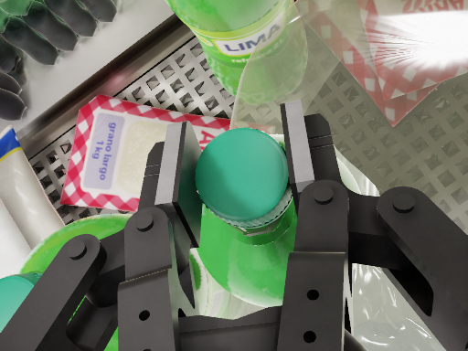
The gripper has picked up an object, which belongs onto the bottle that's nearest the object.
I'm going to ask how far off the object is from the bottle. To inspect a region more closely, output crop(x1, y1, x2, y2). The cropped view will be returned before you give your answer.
crop(170, 110, 350, 290)
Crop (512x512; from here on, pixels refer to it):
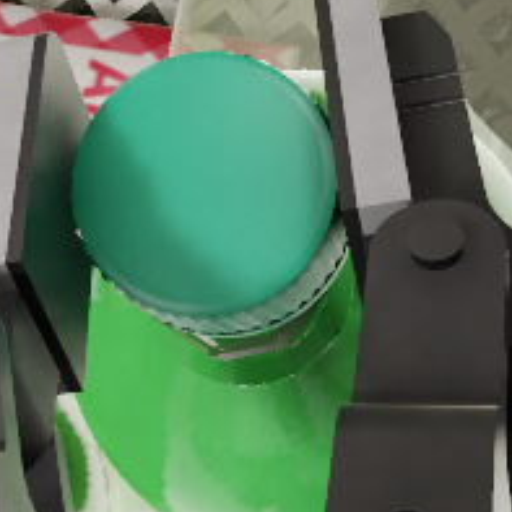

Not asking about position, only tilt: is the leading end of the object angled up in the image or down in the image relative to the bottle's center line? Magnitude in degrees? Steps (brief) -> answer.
Leading end at (226, 207)
10 mm back along its center line: (211, 191)
If it were straight, that would be at (211, 194)
The difference has a component of 2.9 px up in the image
At about 8.68 px/mm, that's 2.9 / 8.68 = 0.3 mm
Its tail end leans asin(0.3 / 10) = 2° that way, so its leading end points down in the image
=> 2° down

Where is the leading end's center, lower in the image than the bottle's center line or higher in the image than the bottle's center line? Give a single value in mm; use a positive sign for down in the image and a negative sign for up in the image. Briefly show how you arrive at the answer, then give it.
Leading end at (226, 207), bottle at (227, 265)
Gap along the axis ≈ 31.0 mm
Pushed straight on, it lands at (265, 240)
Its miss has a component of 24.4 px up in the image
Scale that way ≈ 7.0 px/mm
Offset = 24.4 / 7.0 = 3.5 mm
=> -3.5

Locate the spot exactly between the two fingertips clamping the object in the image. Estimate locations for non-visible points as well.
(200, 101)

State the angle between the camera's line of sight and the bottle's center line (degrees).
12

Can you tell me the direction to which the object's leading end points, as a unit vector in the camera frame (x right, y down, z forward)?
[0.20, 0.20, 0.96]

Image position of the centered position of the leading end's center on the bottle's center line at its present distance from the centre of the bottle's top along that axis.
(182, 237)
